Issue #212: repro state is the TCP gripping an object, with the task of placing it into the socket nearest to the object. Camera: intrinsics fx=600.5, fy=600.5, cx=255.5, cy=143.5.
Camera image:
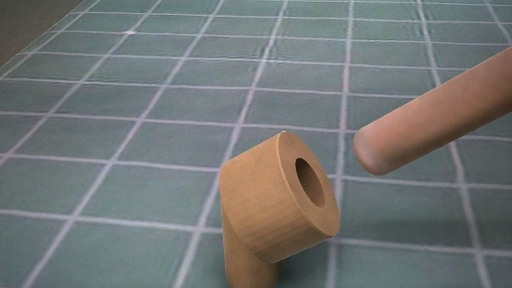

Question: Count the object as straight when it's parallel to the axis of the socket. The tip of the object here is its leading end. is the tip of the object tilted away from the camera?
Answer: yes

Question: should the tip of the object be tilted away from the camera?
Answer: no

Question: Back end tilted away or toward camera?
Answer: toward

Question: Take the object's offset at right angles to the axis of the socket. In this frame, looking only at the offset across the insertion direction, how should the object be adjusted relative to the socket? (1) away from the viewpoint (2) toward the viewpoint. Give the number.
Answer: 2
